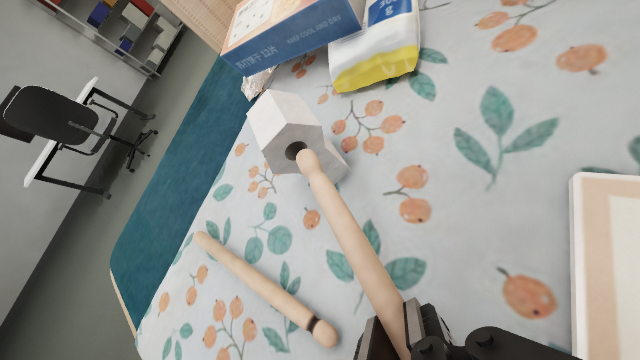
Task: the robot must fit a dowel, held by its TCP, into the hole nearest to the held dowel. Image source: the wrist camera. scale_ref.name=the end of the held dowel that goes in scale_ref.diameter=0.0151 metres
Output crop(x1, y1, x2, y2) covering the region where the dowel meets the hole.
crop(250, 100, 380, 230)
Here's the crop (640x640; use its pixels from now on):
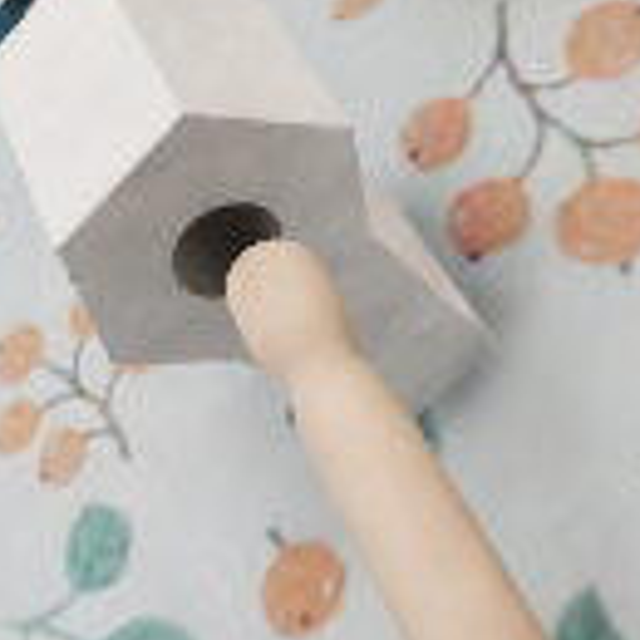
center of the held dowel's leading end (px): (255, 251)
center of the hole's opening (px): (228, 252)
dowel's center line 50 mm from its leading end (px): (420, 544)
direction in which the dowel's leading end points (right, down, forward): [-0.46, -0.81, 0.37]
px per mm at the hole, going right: 6.3
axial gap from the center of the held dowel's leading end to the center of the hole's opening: 11 mm
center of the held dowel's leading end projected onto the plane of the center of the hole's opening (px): (231, 209)
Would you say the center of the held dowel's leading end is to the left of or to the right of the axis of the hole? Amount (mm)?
right, 4 mm
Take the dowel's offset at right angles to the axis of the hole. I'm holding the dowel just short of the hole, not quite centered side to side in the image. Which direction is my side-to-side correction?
Leftward.
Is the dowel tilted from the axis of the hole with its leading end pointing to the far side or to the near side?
near side
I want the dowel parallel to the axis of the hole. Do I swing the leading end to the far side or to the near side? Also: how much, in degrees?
far side, 15 deg
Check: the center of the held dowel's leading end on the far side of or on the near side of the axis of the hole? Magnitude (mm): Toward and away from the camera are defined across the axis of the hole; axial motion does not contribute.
near side, 8 mm
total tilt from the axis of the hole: 15 deg
